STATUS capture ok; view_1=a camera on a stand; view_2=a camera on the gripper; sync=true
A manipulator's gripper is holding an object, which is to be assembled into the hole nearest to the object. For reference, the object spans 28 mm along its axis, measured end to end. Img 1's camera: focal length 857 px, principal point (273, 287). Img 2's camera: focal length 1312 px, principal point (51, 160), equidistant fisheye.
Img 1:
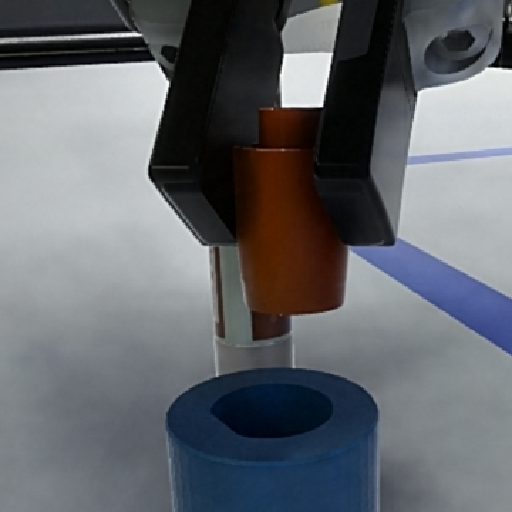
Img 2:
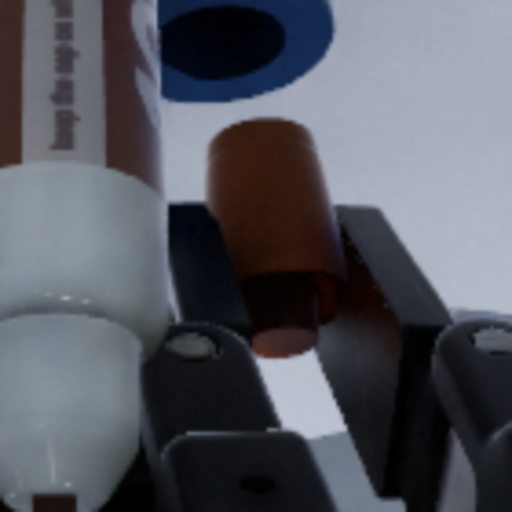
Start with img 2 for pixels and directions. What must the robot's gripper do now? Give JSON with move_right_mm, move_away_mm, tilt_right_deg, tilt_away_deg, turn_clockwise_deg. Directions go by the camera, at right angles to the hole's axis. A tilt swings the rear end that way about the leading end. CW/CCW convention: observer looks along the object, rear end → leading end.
{"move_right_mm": -4.1, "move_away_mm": 0.3, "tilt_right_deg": 0, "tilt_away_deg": 5, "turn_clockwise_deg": 0}
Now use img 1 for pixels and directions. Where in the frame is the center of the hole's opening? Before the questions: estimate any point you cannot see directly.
(271, 409)
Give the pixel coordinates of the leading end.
(294, 302)
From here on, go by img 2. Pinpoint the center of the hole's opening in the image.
(218, 44)
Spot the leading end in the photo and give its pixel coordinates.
(260, 148)
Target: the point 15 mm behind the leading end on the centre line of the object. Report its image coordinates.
(272, 248)
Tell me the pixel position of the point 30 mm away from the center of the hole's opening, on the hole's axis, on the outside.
(239, 241)
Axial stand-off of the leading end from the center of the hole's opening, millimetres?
17 mm
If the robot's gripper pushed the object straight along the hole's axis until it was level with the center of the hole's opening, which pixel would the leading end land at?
(247, 39)
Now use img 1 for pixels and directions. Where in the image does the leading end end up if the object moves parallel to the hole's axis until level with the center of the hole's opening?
(298, 408)
